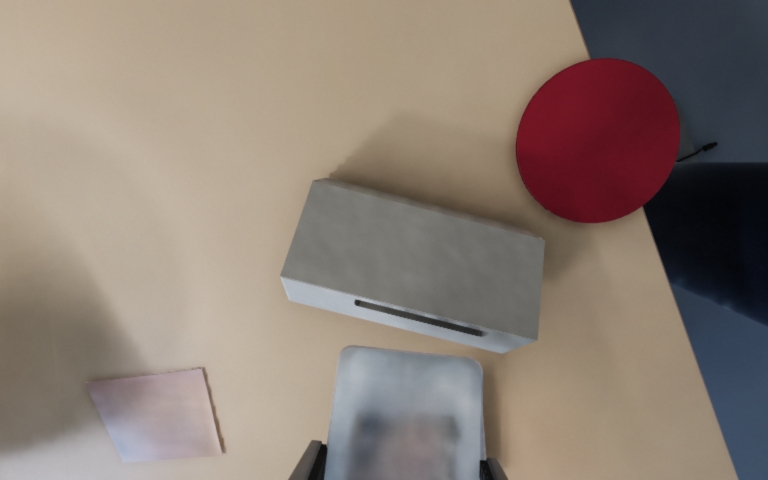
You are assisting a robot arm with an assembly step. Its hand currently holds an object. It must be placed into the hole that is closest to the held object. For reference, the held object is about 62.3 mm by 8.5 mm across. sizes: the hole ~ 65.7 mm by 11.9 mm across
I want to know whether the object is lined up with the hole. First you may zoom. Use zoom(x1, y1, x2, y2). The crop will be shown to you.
zoom(230, 150, 560, 480)
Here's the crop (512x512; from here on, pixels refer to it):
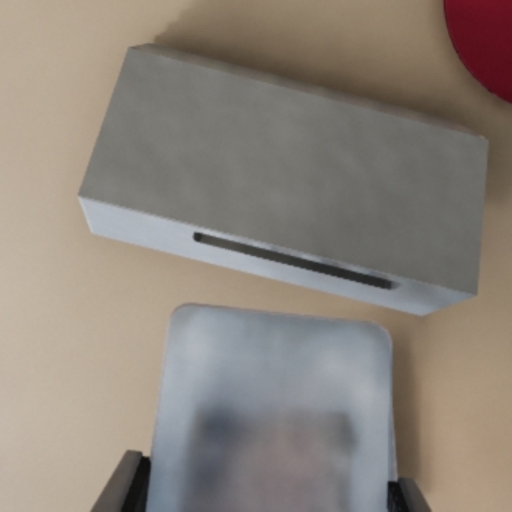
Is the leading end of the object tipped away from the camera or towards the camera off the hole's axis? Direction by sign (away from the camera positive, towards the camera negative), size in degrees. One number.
-5
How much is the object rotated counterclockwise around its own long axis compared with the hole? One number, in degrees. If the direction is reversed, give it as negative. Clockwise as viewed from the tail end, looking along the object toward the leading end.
5
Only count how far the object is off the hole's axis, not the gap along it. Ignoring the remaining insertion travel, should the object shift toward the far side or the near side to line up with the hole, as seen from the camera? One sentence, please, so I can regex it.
It should shift toward the far side.
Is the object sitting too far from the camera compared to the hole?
No
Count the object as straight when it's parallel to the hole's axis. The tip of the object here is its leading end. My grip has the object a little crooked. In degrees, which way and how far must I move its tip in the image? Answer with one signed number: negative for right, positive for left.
-7°
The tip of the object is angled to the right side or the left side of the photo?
It is angled to the left side.
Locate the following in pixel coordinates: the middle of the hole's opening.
[295, 261]
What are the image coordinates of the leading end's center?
[280, 312]
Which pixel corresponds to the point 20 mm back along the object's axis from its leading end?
[274, 388]
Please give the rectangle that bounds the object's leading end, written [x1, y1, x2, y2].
[178, 301, 384, 323]
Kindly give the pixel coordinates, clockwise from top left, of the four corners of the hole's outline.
[193, 231], [404, 284], [391, 290], [192, 240]
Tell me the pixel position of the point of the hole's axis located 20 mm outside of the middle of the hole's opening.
[283, 326]
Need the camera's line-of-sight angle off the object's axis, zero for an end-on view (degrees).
85
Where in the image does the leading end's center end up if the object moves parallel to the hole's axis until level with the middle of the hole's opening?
[292, 251]
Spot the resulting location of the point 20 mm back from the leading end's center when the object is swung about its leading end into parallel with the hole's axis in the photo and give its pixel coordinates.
[266, 386]
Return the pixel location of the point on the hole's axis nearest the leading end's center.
[284, 320]
